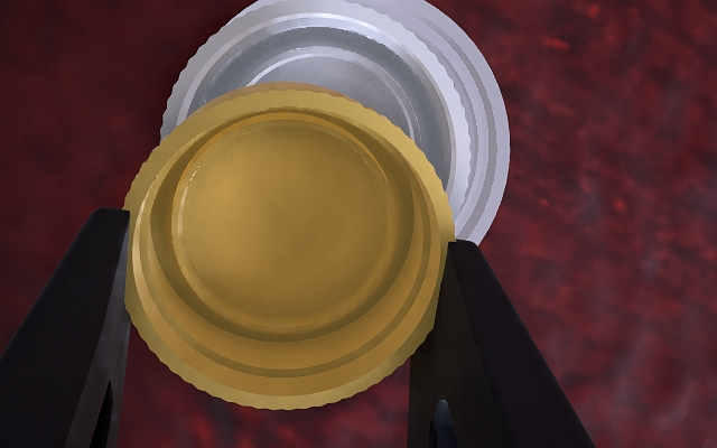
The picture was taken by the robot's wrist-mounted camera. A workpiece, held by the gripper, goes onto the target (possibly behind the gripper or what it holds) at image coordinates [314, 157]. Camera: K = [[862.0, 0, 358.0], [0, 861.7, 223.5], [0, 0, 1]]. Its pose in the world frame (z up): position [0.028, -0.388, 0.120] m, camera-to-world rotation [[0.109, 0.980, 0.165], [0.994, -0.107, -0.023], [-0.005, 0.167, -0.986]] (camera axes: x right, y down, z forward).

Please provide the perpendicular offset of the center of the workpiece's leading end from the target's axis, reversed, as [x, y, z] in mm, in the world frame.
[-5.8, 3.8, 0.0]

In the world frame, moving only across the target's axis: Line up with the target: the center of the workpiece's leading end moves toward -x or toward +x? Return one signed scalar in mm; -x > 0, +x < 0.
5.8

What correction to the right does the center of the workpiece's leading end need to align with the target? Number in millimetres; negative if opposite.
3.1

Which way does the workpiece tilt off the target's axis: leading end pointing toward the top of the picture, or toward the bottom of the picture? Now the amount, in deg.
8.1 degrees up

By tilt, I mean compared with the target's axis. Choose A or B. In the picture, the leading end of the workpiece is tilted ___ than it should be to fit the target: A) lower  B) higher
B

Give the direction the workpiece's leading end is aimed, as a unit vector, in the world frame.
[-0.15, -0.11, -0.98]

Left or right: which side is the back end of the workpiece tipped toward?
Right

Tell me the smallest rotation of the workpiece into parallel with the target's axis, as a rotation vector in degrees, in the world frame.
[6, -9, 0]

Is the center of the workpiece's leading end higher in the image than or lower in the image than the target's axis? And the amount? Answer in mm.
6.2 mm lower

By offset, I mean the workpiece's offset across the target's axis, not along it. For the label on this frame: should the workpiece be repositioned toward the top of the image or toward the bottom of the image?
Top

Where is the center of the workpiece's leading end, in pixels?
[284, 218]

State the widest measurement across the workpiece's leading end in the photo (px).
277

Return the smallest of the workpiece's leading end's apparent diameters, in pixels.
262

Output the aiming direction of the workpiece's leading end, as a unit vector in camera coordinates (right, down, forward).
[-0.12, -0.30, 0.95]

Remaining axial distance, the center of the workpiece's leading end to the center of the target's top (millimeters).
Hard to tell when looking along the axis: probably 0 to 10 mm. A side view would settle it.

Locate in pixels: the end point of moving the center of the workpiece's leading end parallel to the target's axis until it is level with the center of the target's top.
[287, 212]

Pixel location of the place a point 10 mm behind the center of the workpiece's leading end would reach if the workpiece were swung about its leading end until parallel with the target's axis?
[274, 234]

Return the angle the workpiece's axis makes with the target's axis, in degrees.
10.9
